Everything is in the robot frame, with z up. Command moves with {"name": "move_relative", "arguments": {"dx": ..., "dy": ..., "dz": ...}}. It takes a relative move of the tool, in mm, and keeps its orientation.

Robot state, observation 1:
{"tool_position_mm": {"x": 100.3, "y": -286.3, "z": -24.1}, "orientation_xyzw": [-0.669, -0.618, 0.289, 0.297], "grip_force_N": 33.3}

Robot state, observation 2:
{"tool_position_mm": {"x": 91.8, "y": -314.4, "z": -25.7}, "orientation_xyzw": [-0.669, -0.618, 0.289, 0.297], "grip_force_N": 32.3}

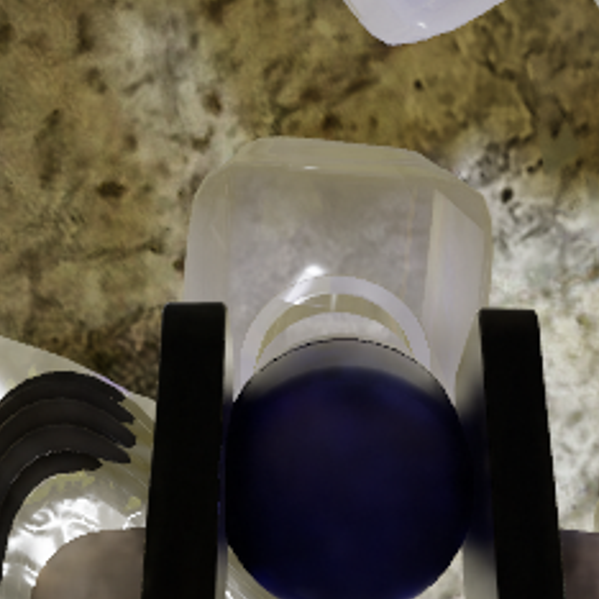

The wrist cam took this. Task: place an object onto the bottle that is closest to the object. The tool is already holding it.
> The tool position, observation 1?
{"x": 100.3, "y": -286.3, "z": -24.1}
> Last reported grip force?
32.3 N
